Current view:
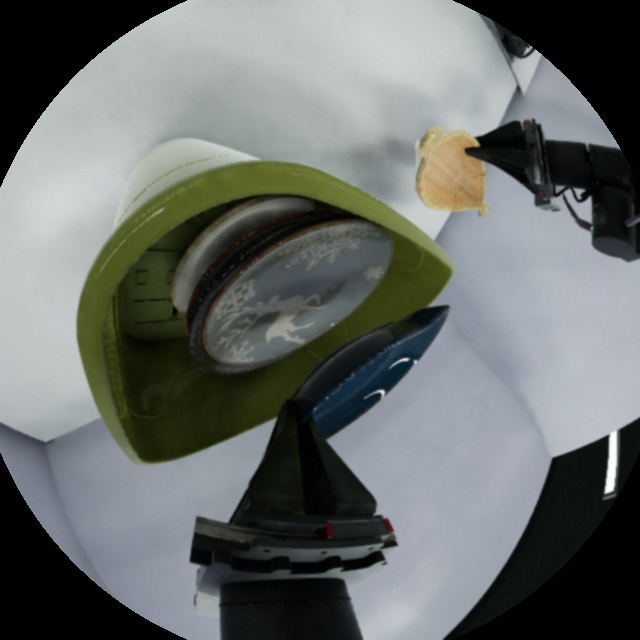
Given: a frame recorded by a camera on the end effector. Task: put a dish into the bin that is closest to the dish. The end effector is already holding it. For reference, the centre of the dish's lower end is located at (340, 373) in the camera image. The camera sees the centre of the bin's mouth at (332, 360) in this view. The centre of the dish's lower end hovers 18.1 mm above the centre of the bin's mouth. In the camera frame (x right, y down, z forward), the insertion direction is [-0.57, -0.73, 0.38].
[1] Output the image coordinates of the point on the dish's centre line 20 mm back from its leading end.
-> (355, 390)

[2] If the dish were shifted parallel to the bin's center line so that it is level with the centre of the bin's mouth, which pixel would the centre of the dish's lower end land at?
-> (328, 357)

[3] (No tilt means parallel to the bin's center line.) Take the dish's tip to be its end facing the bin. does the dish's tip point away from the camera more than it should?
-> yes

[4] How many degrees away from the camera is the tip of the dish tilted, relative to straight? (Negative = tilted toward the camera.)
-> 8°

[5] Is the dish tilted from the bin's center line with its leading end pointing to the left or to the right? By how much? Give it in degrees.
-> 4° left

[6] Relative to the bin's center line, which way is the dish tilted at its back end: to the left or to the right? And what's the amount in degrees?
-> 4° right

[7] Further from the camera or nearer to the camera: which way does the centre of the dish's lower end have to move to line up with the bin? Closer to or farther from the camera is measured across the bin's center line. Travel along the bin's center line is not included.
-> further
